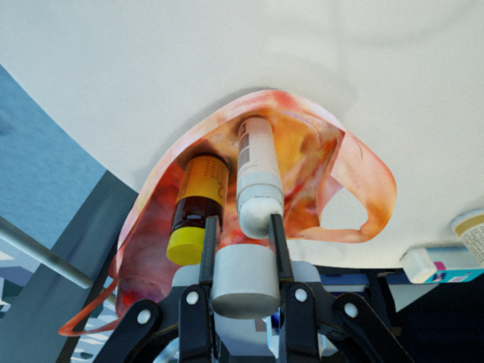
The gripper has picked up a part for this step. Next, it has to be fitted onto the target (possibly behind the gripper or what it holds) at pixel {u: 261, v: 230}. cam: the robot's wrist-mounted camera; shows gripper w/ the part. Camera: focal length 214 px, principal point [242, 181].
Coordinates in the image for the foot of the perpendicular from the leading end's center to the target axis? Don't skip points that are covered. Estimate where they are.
[263, 266]
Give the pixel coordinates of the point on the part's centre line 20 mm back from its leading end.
[245, 306]
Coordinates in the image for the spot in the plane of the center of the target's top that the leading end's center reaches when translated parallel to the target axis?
[245, 228]
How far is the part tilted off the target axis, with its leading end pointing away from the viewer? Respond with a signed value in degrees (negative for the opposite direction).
-1
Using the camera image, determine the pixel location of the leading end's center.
[245, 264]
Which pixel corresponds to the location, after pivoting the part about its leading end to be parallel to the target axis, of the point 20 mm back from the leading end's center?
[245, 306]
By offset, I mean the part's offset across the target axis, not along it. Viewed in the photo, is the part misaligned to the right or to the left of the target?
Left
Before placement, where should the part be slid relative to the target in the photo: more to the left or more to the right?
It should be slid more to the right.
